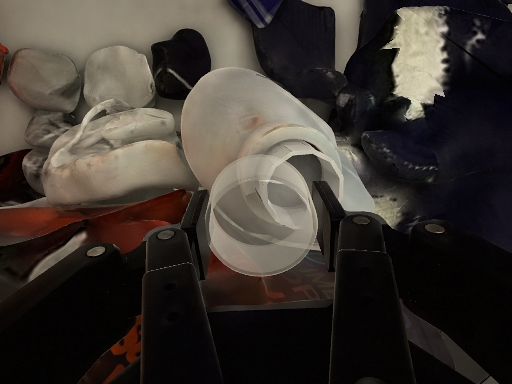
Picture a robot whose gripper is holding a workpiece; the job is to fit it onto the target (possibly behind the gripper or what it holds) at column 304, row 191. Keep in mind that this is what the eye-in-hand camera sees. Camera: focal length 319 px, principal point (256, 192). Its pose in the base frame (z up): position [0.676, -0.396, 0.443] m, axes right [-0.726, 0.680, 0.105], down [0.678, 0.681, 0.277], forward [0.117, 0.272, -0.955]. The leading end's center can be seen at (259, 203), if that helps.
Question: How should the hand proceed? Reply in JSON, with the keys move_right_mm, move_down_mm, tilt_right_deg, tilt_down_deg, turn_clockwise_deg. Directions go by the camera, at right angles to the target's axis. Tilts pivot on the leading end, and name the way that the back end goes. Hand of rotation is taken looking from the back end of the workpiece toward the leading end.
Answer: {"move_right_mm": 21.8, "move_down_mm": -3.7, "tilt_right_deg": 5, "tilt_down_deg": -5, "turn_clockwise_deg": 0}
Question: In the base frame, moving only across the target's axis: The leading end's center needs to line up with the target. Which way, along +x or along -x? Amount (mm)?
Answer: 18.4 mm -x
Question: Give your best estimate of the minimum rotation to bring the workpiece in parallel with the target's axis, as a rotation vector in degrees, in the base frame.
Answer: [0, -7, 0]
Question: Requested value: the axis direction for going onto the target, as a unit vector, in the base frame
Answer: [0.00, 0.00, -1.00]
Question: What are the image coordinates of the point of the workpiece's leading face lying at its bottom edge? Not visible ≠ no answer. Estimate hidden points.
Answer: (259, 247)
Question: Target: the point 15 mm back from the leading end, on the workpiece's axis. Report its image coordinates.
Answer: (261, 217)
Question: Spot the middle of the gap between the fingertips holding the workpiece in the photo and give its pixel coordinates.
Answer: (260, 202)
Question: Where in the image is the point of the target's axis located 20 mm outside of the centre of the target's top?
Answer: (316, 204)
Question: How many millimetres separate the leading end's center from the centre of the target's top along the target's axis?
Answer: 5.4 mm
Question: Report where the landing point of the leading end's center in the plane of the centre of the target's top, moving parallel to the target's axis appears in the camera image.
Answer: (258, 199)
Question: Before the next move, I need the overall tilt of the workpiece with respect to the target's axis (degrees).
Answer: 7
